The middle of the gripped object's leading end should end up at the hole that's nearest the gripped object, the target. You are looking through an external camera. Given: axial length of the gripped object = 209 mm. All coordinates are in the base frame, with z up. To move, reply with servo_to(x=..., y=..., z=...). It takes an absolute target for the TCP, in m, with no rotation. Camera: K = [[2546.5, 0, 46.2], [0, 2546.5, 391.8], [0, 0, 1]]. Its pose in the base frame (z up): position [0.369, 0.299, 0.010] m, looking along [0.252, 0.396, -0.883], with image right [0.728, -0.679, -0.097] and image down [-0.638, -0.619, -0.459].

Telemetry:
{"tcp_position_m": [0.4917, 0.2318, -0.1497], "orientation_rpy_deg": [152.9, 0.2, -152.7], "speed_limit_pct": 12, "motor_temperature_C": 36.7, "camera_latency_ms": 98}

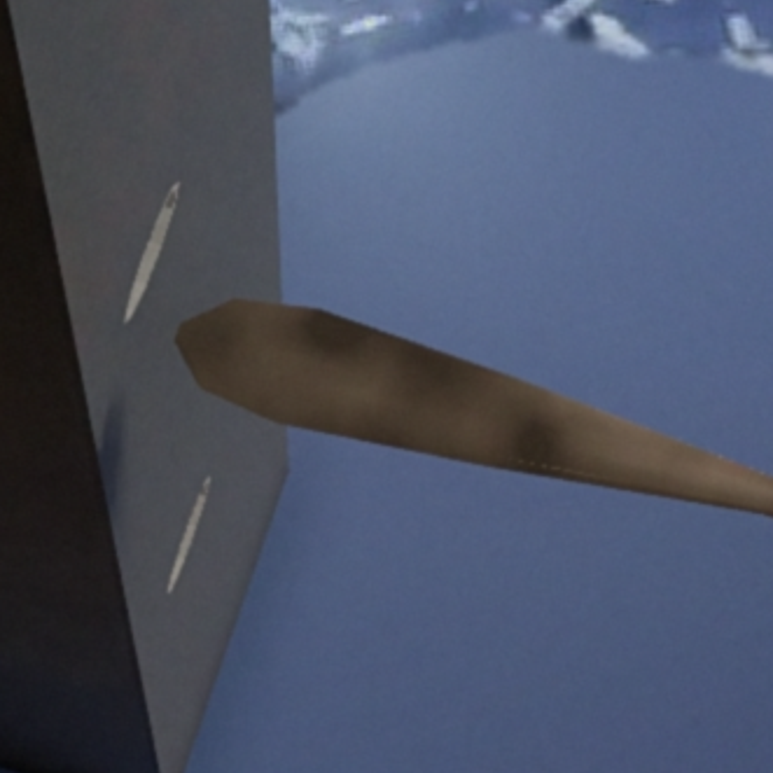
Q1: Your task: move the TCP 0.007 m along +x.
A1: servo_to(x=0.4987, y=0.2318, z=-0.1497)
